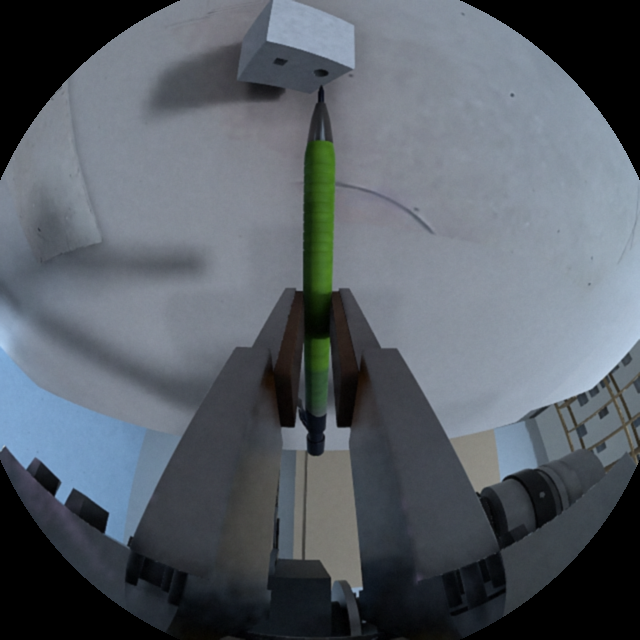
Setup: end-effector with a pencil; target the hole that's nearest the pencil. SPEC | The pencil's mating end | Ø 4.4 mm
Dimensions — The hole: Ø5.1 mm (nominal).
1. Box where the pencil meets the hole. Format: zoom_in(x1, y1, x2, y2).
zoom_in(260, 40, 370, 150)
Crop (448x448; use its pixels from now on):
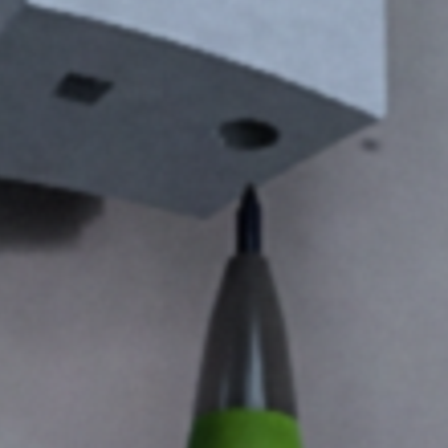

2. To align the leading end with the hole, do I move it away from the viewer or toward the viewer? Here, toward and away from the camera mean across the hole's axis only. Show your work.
Leading end at [250, 183], hole at [246, 135]
Gap along the axis ≈ 2.8 mm
Pushed straight in, it lands at [251, 158]
Its miss has a component of 23.3 px away from the viewer
Scale that way ≈ 5.86 px/mm
Offset = 23.3 / 5.86 = 4.0 mm
Answer: toward

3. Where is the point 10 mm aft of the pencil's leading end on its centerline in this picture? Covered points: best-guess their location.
[247, 281]

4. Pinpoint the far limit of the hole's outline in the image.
[245, 150]

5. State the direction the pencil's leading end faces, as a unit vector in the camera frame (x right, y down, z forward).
[0.02, -0.91, -0.41]

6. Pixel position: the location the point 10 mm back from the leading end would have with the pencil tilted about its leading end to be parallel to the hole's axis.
[246, 282]
